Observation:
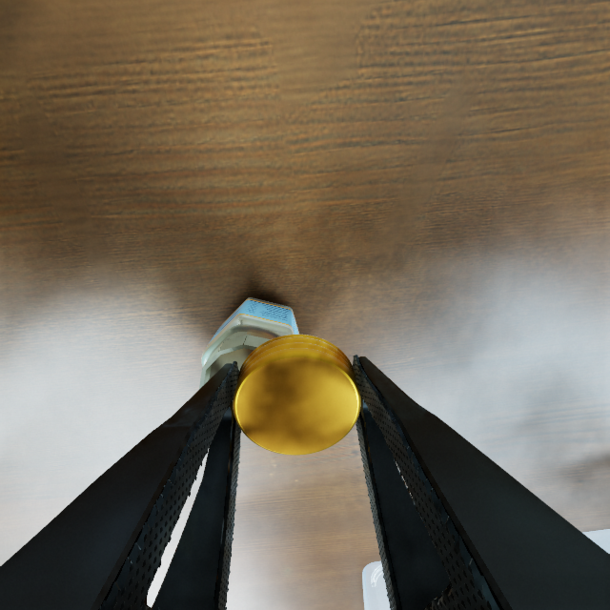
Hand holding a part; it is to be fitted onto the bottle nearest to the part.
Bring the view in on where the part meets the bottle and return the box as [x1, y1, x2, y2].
[90, 260, 390, 560]
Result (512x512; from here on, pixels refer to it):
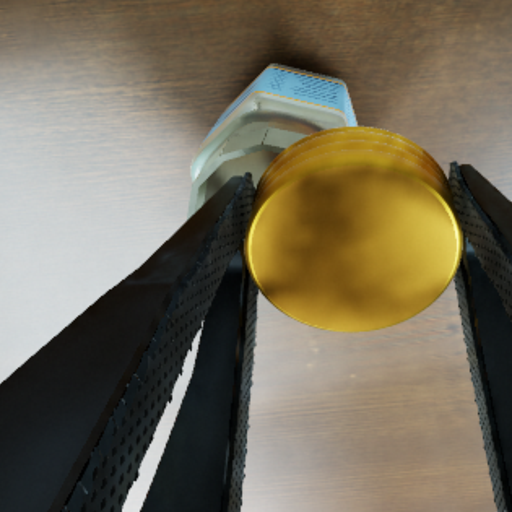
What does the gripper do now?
Swing the part's back end 3° nearer to the camera, pivoting on its leading end. Move the part 17.3 mm to the left and 6.2 mm further from the camera. Then guide it straight on.
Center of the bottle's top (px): [269, 218]
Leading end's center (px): [353, 214]
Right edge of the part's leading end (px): [451, 224]
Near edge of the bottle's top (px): [277, 145]
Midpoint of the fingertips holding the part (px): [353, 195]
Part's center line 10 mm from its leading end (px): [354, 249]
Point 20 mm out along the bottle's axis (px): [250, 287]
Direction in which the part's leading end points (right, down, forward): [-0.04, -0.35, 0.93]
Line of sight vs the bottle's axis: 36°
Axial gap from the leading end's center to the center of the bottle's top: 4.3 mm
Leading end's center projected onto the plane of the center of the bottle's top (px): [353, 202]
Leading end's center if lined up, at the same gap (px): [266, 231]
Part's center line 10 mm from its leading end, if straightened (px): [354, 247]
